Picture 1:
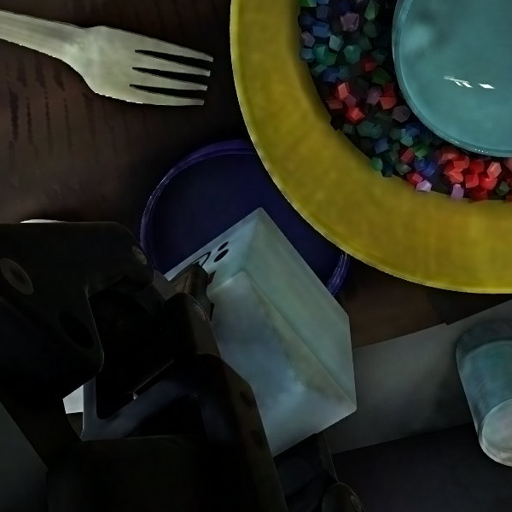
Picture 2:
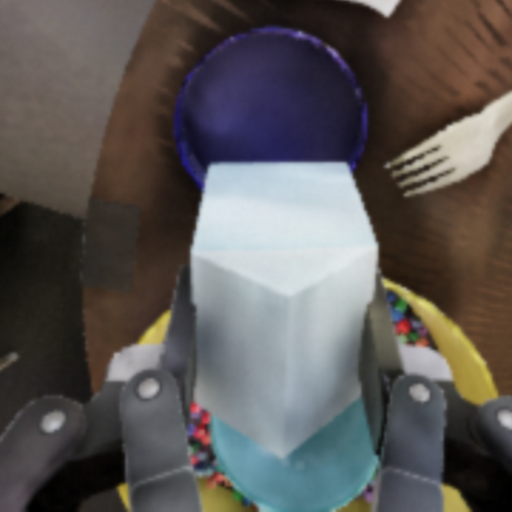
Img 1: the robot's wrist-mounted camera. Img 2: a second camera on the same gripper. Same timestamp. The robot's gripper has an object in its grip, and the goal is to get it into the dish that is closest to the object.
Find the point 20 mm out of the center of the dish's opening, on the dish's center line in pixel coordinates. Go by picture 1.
x=238, y=271
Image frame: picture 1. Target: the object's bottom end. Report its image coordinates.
x=245, y=302
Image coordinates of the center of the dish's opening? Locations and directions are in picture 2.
x=270, y=127
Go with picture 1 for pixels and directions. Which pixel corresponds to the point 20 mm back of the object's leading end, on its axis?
x=238, y=328
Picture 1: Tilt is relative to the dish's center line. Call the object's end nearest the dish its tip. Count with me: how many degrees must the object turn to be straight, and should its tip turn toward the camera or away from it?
8 degrees, toward the camera.
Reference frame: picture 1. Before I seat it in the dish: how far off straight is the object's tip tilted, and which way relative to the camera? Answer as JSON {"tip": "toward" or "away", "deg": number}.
{"tip": "away", "deg": 8}
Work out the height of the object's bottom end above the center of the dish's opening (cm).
6.9
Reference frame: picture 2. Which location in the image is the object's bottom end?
x=276, y=225
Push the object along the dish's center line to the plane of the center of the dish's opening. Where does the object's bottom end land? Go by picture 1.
x=263, y=216
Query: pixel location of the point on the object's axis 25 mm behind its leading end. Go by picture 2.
x=280, y=267
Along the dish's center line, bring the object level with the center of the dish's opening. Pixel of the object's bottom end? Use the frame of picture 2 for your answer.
x=284, y=161
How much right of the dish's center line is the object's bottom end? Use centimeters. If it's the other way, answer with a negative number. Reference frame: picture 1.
0.5
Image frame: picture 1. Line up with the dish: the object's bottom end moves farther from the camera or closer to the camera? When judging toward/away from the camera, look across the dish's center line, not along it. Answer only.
farther
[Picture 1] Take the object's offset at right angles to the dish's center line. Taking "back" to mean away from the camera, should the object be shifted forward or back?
back
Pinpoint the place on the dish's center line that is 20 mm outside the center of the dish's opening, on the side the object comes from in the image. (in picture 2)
x=267, y=140
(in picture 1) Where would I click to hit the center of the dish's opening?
x=243, y=248
